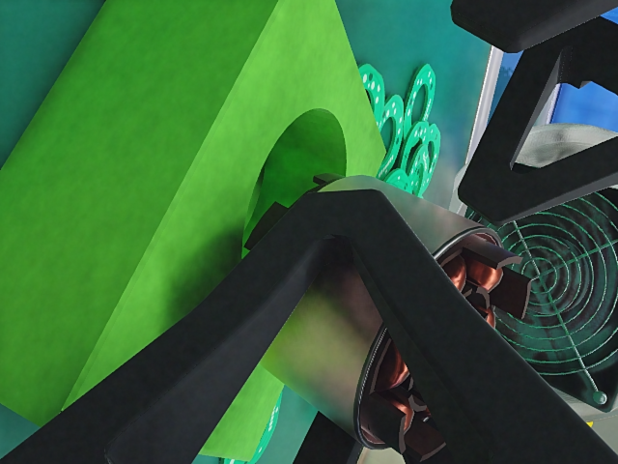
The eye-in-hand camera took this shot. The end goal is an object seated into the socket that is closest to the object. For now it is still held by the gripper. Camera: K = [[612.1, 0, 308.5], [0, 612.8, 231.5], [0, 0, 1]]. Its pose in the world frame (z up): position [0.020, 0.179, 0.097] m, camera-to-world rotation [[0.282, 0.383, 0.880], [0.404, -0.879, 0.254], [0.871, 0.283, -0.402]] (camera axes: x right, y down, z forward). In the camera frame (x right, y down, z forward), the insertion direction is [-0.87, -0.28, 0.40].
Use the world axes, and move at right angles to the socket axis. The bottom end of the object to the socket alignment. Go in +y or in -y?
+y
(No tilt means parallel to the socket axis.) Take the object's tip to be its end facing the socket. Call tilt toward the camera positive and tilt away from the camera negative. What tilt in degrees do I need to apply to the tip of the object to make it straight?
+12°
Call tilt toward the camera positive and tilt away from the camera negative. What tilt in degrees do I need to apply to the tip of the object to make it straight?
+12°
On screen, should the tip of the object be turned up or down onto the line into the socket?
down
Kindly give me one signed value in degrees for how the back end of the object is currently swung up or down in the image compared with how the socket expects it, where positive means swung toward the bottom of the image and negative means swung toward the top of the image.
+9°
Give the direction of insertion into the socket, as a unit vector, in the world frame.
[0.00, 0.00, -1.00]
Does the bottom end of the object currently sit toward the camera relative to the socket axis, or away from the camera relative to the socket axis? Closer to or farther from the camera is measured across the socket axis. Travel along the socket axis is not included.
Toward
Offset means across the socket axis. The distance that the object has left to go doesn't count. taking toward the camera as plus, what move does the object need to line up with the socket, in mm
-6.7 mm
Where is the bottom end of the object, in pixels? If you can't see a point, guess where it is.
[304, 262]
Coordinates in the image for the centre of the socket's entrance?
[300, 210]
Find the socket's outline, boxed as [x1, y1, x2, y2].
[241, 108, 346, 307]
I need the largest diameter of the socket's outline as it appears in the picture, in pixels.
206 px
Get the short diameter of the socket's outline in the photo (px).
89 px
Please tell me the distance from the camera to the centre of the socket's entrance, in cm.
14.1 cm
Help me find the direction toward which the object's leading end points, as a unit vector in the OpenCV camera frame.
[-0.71, -0.39, 0.58]
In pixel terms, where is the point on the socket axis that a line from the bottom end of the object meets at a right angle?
[330, 220]
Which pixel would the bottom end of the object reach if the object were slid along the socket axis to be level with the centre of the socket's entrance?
[273, 251]
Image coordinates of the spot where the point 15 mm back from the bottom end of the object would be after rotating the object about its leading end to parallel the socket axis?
[368, 285]
